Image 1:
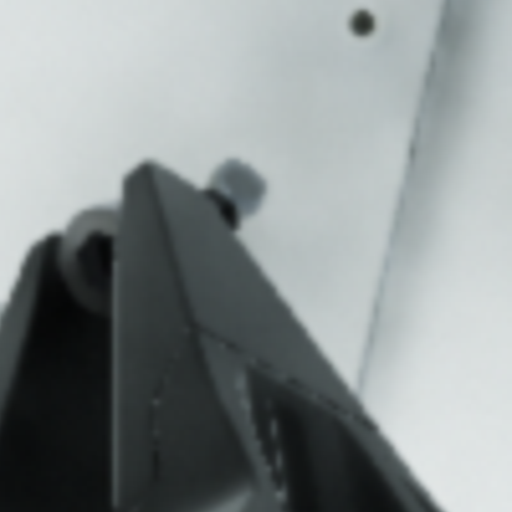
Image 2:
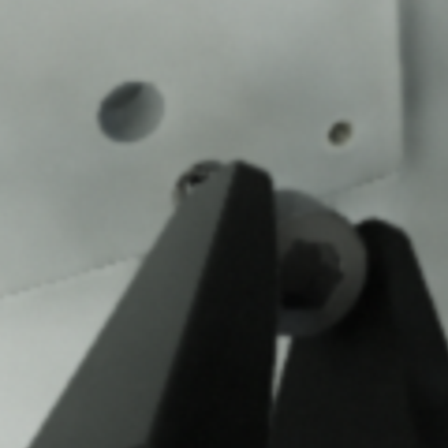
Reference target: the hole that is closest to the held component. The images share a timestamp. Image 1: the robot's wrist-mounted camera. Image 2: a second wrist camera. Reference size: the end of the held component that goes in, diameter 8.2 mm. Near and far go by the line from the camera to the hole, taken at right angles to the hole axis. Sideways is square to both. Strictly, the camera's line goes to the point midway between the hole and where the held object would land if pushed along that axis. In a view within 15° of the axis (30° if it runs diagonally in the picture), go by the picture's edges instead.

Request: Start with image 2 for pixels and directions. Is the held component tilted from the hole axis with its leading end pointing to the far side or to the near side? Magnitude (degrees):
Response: far side, 13°
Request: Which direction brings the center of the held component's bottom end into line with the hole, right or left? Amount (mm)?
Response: left, 2 mm
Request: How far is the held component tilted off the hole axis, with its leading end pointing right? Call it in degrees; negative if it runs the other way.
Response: -8
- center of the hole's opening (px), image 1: [236, 189]
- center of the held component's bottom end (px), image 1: [212, 218]
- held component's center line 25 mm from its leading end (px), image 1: [116, 256]
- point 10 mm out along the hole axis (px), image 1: [221, 211]
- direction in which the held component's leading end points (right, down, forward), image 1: [0.55, -0.03, 0.84]
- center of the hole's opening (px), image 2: [132, 113]
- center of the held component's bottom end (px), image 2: [205, 193]
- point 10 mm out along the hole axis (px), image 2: [155, 151]
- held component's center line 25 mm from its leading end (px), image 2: [296, 265]
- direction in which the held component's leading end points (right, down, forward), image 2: [-0.28, -0.22, 0.94]
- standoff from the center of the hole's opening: 21 mm
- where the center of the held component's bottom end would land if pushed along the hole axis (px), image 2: [152, 110]
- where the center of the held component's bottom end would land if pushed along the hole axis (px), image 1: [242, 174]
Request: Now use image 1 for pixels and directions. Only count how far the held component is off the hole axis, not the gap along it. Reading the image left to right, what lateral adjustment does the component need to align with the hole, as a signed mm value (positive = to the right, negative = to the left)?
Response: -1 mm
